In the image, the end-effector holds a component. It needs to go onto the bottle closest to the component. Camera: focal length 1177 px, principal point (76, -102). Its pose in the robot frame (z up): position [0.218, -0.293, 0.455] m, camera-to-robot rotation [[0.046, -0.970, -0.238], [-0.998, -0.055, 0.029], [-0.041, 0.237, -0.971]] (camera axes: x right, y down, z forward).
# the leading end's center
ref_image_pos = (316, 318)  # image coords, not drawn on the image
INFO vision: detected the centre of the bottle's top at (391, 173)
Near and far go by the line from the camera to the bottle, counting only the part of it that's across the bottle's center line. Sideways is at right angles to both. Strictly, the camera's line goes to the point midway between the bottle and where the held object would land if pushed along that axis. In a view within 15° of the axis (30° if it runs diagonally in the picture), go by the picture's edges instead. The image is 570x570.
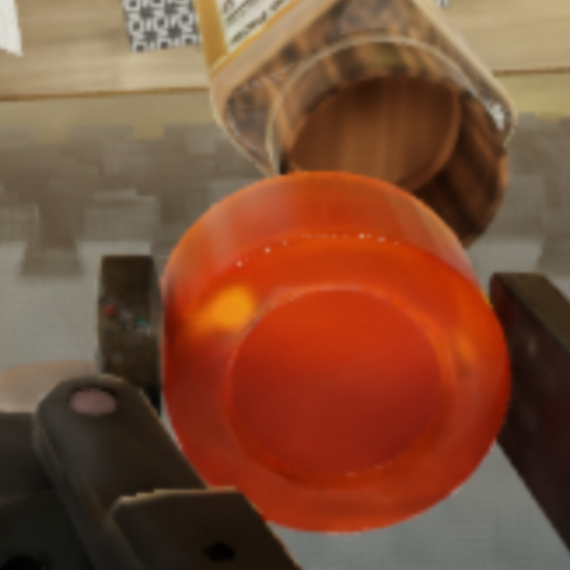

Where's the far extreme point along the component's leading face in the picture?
(366, 450)
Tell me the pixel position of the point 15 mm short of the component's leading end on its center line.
(337, 388)
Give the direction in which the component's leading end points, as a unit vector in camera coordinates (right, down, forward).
[0.02, -0.23, 0.97]
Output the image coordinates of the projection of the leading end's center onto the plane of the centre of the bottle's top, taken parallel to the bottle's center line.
(284, 198)
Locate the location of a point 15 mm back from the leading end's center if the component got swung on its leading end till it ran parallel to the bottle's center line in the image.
(335, 388)
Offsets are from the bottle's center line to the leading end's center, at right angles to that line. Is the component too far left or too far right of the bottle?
left
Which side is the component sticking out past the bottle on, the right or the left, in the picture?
left
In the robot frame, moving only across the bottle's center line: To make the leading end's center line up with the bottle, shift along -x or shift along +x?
+x
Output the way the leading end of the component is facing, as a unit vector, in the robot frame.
[0.00, 0.02, -1.00]
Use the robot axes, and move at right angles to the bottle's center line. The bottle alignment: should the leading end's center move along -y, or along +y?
-y
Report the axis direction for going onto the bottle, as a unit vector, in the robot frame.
[0.00, 0.00, -1.00]
